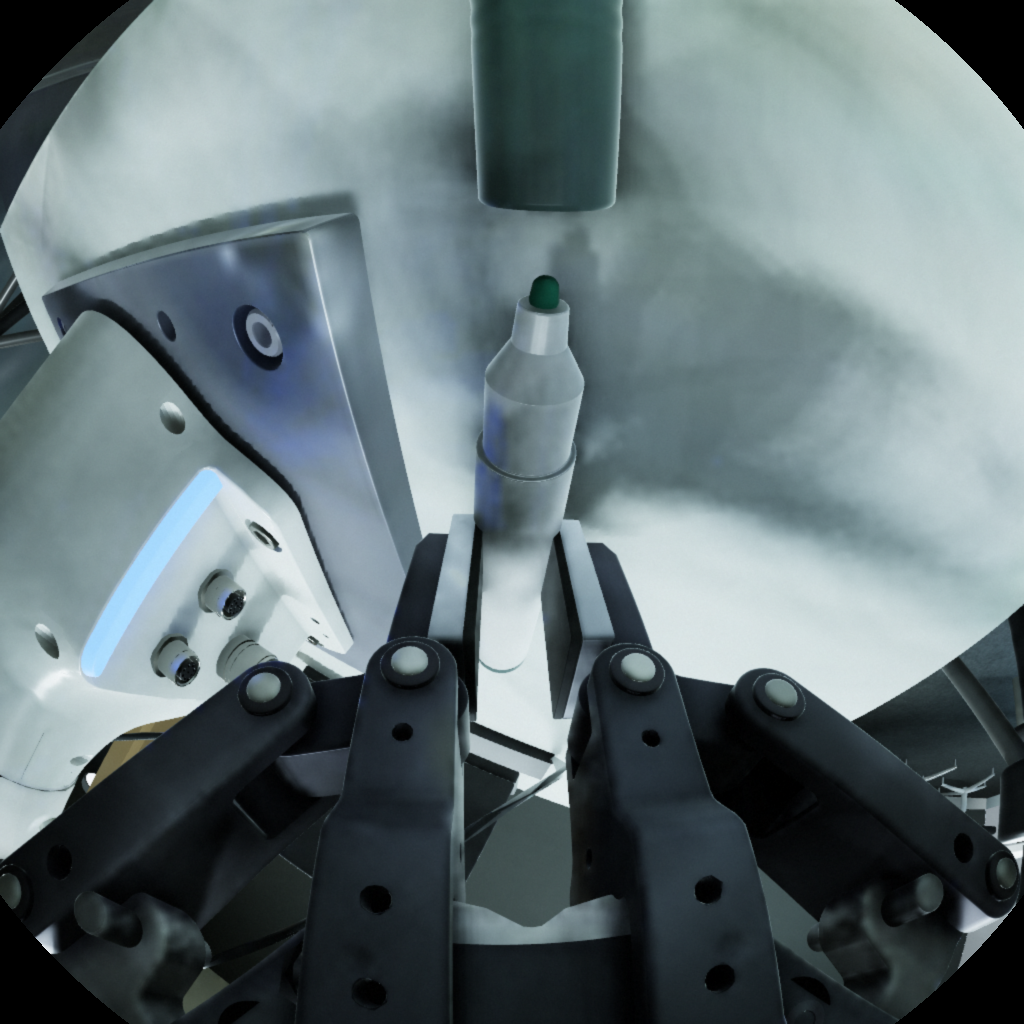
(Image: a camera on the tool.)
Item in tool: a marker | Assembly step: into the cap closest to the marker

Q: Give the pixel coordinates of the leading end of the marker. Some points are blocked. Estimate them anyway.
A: (546, 276)
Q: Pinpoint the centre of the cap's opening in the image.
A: (546, 200)
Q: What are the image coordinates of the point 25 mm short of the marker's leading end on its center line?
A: (529, 422)
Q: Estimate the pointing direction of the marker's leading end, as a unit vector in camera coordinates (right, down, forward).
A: [0.07, -0.63, -0.77]
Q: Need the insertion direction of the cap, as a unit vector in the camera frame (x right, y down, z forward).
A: [-0.02, -0.65, -0.76]
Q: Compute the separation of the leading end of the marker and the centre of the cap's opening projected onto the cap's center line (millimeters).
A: 10.0
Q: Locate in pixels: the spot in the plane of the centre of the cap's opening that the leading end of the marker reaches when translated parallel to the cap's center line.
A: (548, 203)
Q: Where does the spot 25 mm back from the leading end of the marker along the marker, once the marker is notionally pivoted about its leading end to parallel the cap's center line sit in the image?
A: (542, 423)
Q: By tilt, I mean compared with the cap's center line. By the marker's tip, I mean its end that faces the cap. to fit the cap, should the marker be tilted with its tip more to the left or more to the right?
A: left
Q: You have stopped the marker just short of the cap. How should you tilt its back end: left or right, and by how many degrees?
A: Right, 5°
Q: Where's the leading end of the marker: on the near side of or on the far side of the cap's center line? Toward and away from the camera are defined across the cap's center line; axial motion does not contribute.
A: near side
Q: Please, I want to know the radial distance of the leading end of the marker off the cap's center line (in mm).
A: 2.8
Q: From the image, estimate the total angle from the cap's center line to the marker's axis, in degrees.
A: 5
